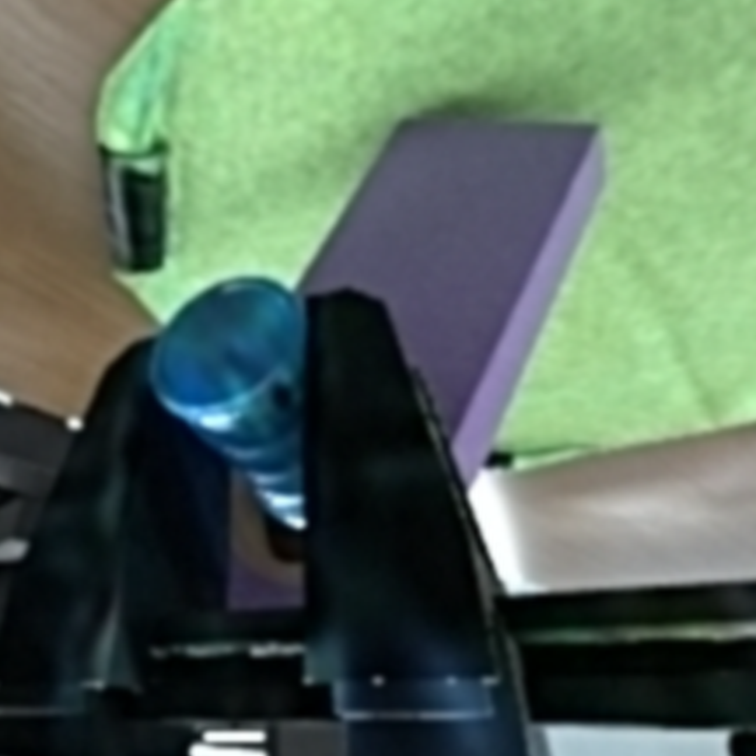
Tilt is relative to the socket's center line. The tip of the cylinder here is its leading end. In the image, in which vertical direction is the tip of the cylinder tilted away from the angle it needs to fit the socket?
Down

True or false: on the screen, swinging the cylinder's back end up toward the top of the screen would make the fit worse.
True

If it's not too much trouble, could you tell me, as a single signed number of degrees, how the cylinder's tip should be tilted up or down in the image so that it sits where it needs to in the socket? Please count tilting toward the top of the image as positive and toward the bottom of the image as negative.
+4°

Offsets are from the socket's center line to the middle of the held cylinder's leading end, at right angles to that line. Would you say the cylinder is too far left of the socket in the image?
No

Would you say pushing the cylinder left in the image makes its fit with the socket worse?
No

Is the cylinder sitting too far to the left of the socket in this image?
No
